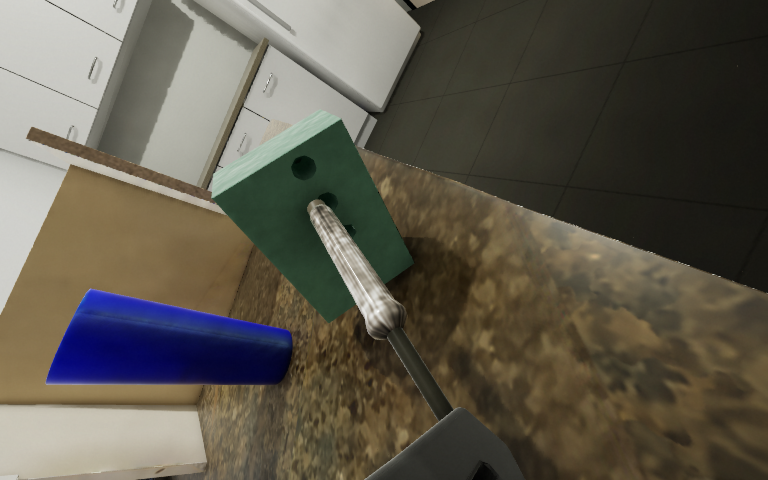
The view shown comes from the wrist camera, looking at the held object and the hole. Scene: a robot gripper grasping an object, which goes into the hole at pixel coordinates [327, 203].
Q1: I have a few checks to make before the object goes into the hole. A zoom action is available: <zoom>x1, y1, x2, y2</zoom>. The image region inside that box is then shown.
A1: <zoom>240, 150, 360, 270</zoom>
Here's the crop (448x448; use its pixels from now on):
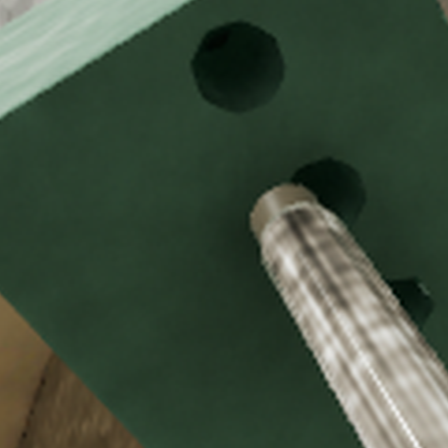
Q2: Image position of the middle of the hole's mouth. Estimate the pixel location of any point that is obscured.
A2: (325, 199)
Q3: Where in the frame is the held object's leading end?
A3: (282, 209)
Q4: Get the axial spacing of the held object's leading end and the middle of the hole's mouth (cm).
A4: 1.1 cm
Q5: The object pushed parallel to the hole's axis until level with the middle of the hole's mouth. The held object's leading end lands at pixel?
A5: (261, 178)
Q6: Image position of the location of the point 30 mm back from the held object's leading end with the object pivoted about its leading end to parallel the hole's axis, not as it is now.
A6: (352, 316)
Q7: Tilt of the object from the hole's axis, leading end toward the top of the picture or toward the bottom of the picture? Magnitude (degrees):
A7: Up, 12°
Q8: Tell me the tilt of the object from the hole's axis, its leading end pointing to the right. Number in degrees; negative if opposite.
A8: -4
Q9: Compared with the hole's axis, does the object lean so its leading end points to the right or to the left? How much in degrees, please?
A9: Left, 4°
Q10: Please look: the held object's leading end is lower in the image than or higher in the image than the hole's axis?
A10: Higher
